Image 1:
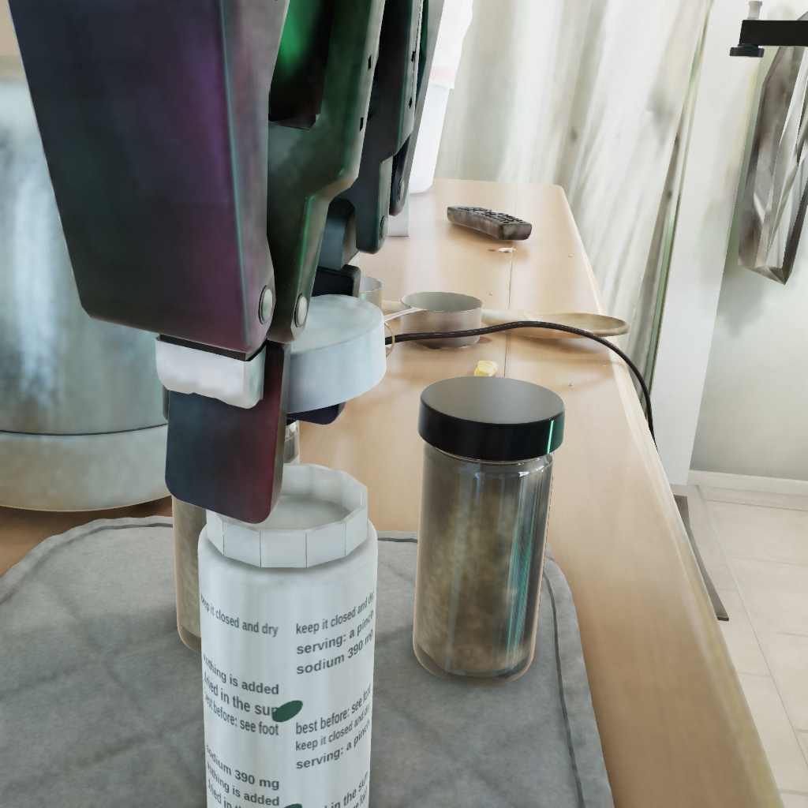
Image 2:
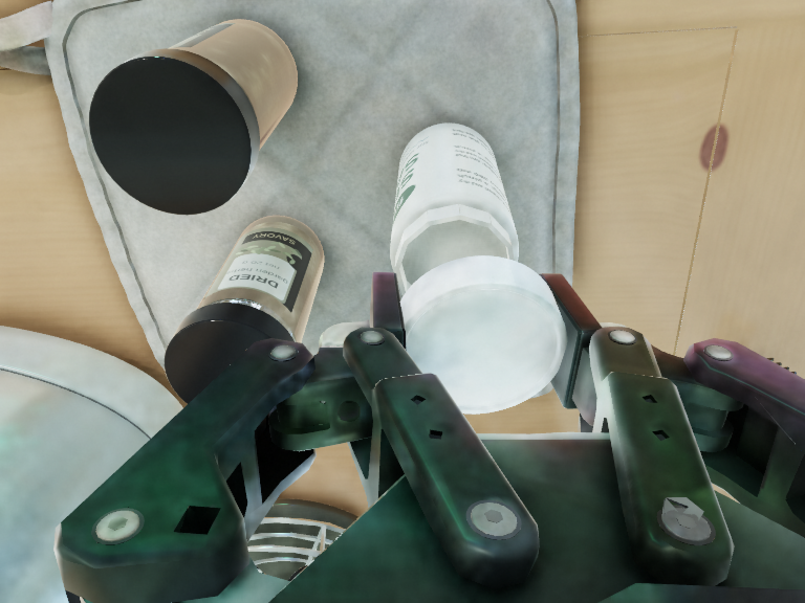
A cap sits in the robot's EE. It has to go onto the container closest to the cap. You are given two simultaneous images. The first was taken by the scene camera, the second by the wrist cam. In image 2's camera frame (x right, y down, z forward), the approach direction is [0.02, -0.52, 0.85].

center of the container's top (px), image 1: [288, 495]
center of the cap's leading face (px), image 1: [286, 374]
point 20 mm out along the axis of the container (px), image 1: [288, 410]
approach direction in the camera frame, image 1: [-0.04, 0.94, 0.34]
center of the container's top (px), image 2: [455, 271]
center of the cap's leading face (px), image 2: [475, 324]
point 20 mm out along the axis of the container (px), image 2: [459, 306]
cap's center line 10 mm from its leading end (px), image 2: [480, 349]
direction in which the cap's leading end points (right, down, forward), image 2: [-0.05, -0.58, 0.81]
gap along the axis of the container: 29.3 mm
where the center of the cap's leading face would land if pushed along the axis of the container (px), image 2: [467, 269]
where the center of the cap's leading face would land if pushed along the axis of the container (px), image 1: [286, 502]
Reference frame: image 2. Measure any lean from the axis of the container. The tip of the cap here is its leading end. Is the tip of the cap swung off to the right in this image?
No.
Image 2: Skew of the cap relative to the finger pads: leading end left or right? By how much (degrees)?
0°
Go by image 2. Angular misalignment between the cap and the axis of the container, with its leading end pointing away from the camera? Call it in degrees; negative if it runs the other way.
-5
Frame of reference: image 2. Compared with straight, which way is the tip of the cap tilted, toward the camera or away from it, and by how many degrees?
Toward the camera, 5°
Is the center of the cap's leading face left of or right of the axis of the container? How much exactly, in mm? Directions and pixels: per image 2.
3.6 mm right
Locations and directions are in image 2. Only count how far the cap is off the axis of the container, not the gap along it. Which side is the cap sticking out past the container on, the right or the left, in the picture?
right
